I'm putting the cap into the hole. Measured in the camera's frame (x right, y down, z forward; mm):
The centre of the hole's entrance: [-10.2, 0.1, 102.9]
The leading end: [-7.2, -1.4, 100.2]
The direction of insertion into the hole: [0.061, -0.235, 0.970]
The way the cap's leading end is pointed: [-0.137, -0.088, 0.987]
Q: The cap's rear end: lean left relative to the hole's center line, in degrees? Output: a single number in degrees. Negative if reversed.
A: -11.3
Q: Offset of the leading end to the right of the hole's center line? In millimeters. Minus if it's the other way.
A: 3.1
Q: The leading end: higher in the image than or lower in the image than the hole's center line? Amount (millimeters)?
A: higher, 2.0 mm
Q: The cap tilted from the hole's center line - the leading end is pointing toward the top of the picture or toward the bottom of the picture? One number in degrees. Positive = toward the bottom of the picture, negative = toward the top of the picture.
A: 8.4
